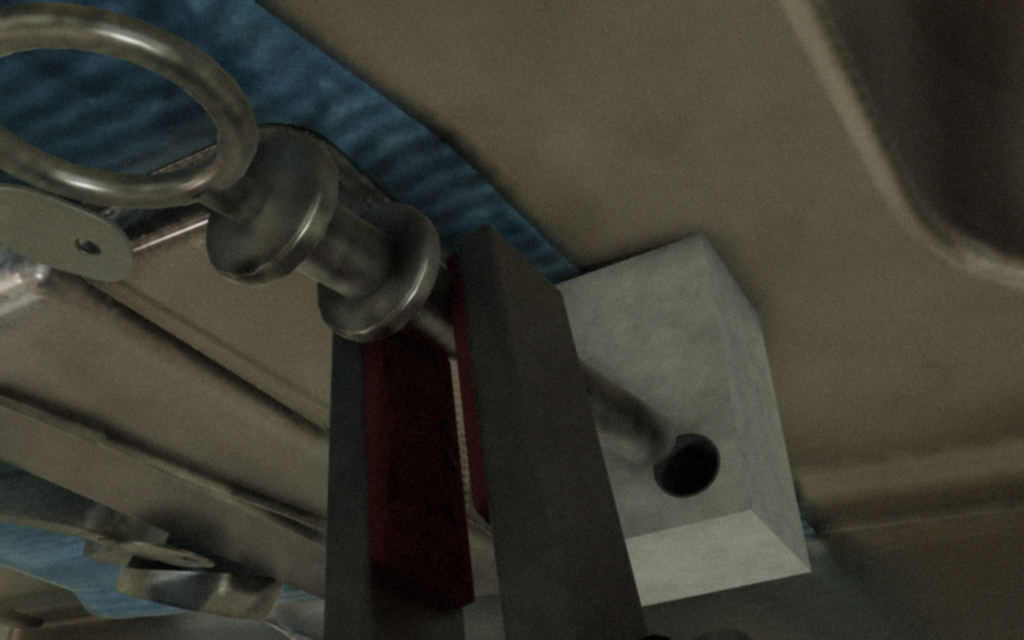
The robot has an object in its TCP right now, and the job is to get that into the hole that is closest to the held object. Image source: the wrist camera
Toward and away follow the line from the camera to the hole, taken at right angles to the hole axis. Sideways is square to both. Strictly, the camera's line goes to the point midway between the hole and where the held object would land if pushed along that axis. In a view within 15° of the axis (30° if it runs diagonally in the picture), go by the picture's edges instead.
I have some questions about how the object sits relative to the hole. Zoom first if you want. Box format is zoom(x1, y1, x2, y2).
zoom(540, 330, 750, 540)
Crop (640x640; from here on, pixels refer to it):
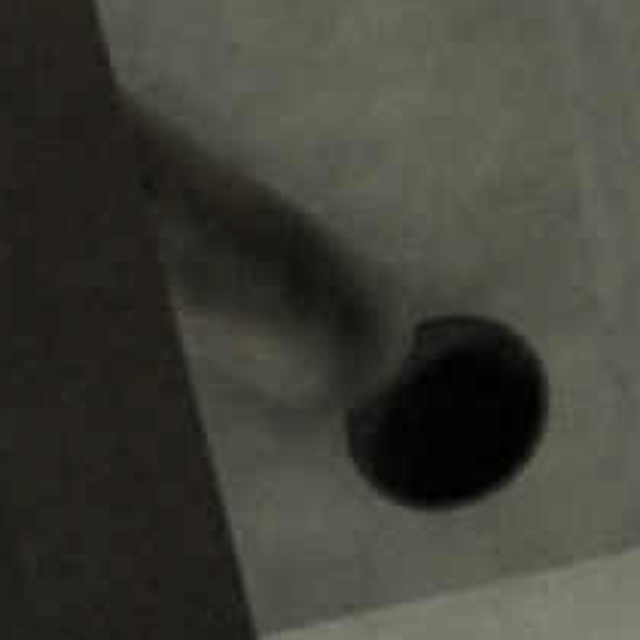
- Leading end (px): (348, 339)
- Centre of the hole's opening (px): (446, 411)
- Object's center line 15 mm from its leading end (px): (224, 266)
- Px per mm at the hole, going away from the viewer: 15.0
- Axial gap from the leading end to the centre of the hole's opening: 4.9 mm
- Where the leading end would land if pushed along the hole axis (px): (380, 370)
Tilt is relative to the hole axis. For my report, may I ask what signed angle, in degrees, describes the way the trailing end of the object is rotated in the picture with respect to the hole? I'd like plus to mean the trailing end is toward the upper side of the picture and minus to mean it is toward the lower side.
-7°
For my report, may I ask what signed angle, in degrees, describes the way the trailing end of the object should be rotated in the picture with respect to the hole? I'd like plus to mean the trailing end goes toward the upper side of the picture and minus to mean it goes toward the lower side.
+7°
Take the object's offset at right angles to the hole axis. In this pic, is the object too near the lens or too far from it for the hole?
Too far
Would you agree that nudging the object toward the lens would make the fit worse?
No
